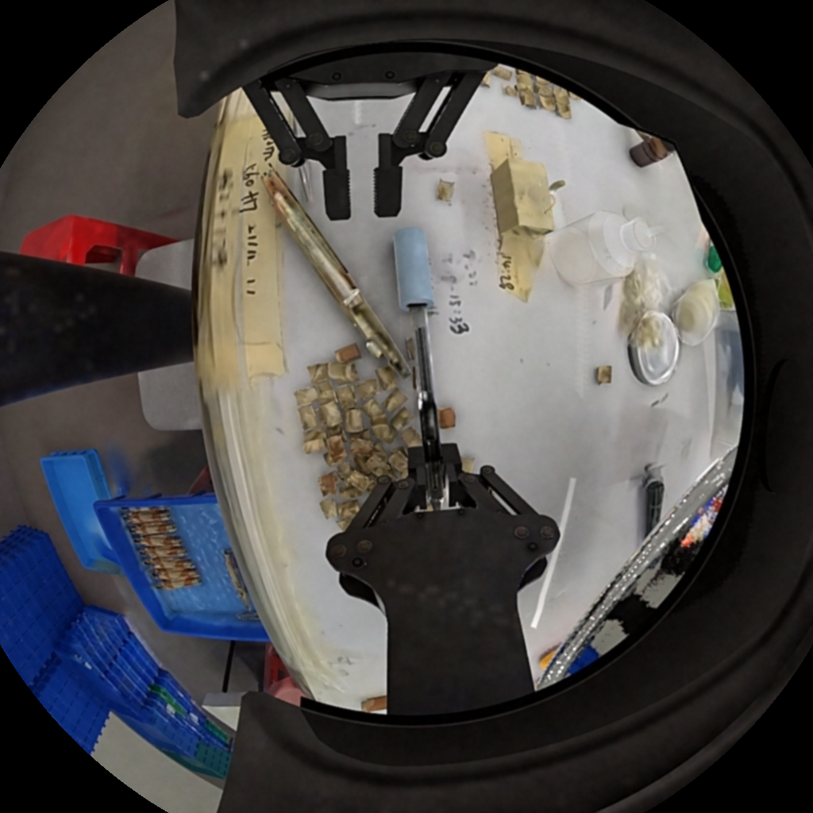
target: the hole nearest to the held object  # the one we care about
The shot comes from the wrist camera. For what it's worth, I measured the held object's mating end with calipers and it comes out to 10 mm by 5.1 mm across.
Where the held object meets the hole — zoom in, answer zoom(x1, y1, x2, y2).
zoom(370, 260, 470, 360)
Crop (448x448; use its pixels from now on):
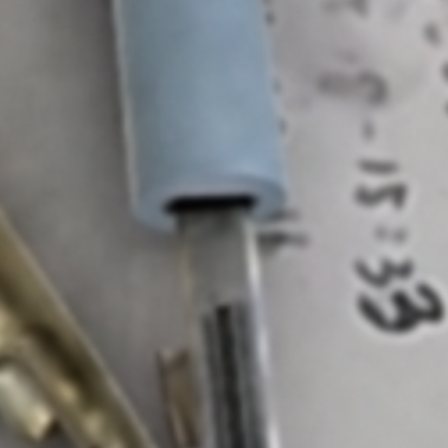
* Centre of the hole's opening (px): (210, 204)
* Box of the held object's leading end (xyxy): [175, 207, 251, 227]
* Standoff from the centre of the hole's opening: 1.0 mm
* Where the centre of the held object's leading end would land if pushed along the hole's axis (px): (213, 210)
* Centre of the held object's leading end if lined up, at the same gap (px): (211, 211)

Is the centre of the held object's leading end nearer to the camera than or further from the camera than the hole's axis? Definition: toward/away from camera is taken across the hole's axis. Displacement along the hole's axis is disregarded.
Further

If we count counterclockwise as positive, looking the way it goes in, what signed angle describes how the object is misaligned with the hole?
11.1°

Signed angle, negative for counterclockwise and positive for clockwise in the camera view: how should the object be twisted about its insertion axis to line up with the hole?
11.1°

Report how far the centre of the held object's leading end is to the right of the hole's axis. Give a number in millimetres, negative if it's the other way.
0.2

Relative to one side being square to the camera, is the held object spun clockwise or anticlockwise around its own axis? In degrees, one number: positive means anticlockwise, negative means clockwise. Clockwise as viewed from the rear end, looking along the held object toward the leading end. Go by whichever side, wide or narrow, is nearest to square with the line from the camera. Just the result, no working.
1.0

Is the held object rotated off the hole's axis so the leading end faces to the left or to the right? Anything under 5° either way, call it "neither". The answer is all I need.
neither
